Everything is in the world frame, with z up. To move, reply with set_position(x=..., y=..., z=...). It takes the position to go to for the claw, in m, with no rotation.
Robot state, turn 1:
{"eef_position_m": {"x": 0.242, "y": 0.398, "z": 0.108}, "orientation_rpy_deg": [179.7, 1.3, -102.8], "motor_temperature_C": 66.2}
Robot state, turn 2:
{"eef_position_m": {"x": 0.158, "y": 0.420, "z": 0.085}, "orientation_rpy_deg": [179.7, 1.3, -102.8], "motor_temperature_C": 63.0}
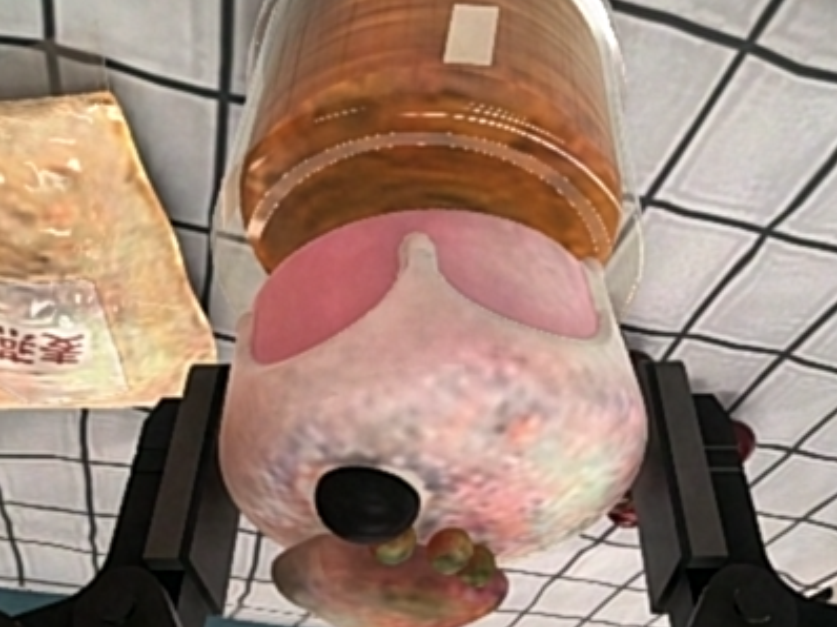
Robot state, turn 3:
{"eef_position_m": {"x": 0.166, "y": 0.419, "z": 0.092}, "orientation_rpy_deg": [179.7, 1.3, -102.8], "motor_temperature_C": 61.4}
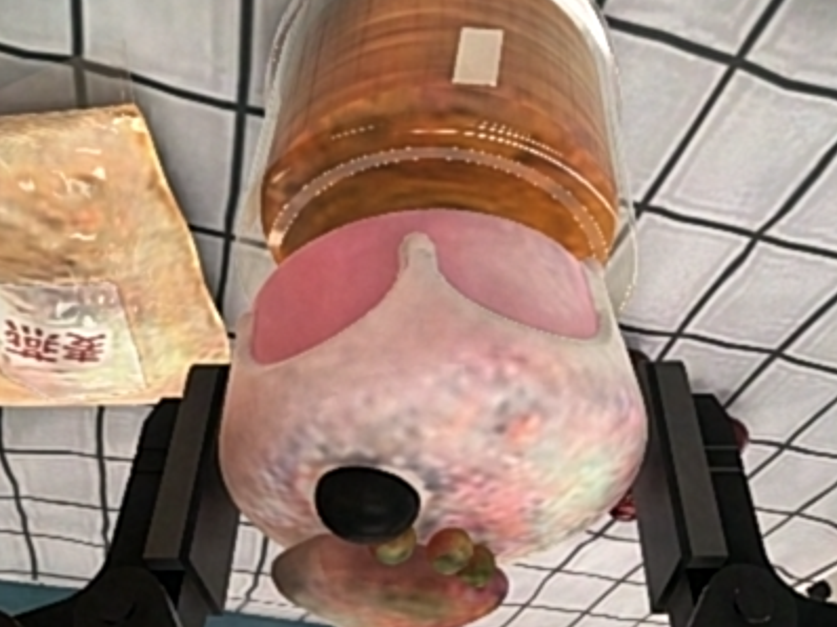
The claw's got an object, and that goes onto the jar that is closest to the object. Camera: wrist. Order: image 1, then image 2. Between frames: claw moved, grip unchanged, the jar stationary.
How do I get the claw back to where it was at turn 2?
set_position(x=0.158, y=0.420, z=0.085)
